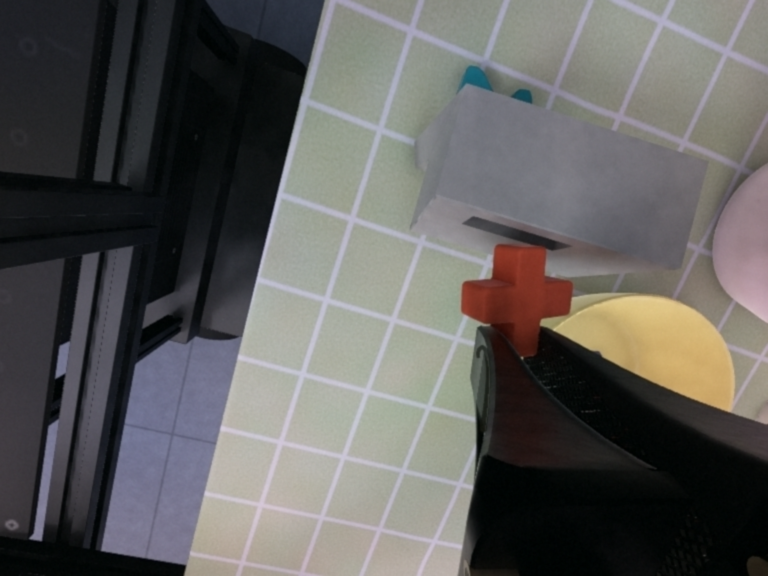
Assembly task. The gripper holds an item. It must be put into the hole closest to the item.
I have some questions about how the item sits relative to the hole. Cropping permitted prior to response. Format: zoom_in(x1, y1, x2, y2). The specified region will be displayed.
zoom_in(430, 130, 660, 360)
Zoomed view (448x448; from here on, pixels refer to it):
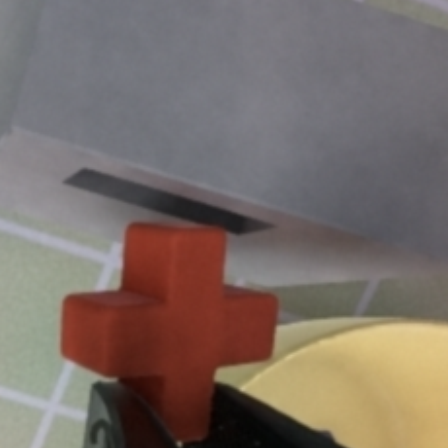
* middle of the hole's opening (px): [165, 203]
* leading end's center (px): [174, 223]
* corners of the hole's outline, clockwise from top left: [60, 183], [84, 166], [281, 226], [237, 235]
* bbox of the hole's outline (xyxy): [60, 166, 281, 235]
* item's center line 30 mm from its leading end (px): [161, 411]
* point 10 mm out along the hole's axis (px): [149, 263]
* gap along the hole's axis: 3.9 mm
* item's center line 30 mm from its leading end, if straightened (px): [122, 414]
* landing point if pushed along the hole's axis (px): [181, 198]
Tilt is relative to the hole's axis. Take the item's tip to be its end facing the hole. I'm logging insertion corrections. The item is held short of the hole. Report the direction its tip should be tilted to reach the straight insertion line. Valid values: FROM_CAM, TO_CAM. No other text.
FROM_CAM
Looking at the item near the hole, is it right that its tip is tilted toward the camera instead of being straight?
Yes
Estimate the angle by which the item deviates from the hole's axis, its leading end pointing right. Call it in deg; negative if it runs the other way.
-11
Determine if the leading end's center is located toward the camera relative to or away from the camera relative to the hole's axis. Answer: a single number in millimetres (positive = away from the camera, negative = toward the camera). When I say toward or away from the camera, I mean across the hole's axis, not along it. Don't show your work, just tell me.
-4.6
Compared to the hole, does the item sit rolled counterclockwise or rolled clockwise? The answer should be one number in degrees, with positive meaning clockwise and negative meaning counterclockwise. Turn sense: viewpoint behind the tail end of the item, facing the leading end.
+18
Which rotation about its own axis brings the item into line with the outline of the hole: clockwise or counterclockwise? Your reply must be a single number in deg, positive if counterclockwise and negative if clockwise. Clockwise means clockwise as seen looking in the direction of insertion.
+18
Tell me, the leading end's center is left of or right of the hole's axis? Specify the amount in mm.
right, 2.1 mm
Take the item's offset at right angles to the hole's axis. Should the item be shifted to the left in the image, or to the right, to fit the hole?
It should be shifted to the left.
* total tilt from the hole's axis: 21°
